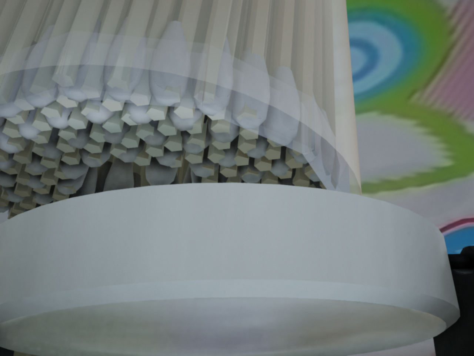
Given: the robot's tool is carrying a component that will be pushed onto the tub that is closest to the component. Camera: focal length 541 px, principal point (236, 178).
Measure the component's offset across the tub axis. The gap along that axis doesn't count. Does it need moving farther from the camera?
No.

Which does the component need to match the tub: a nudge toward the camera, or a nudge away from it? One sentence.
It needs a nudge toward the camera.

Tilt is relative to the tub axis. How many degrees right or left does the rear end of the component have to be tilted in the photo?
6° left.

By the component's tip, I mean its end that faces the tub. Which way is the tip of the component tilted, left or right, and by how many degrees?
Left, 6 degrees

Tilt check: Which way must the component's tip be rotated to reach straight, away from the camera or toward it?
The tip must be rotated 5° away from the camera.

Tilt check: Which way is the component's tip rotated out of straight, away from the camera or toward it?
The tip is rotated 5° toward the camera.

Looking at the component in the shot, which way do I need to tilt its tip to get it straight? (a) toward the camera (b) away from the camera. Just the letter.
b

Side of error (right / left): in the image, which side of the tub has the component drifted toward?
Right
